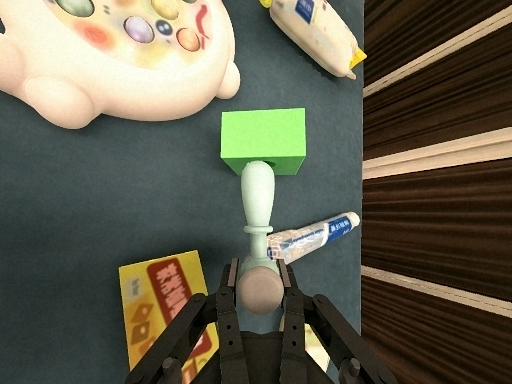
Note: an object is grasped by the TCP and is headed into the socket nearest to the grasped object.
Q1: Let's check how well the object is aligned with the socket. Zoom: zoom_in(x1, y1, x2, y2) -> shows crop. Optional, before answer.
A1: zoom_in(150, 140, 320, 310)
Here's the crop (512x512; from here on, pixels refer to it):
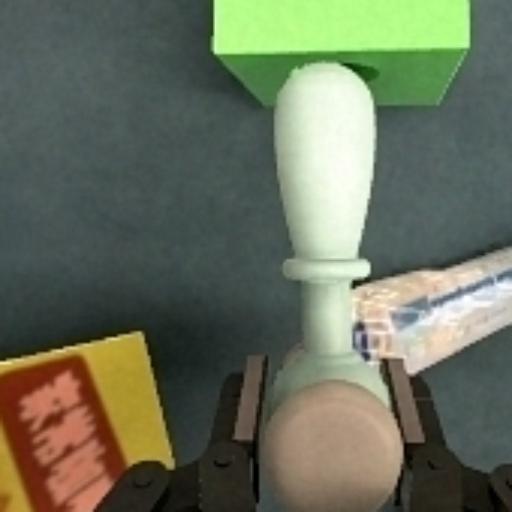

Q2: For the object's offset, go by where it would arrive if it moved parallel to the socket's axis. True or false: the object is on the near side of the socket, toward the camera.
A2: True

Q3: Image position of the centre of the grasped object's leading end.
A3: (324, 63)

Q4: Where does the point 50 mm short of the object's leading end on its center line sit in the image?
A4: (325, 217)

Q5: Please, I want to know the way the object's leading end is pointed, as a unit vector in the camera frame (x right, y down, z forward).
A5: [-0.01, -0.99, 0.14]

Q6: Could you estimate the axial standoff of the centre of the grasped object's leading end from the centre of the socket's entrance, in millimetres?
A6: 2.2 mm

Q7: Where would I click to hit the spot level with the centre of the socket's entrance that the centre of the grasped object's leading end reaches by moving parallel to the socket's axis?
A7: (324, 57)
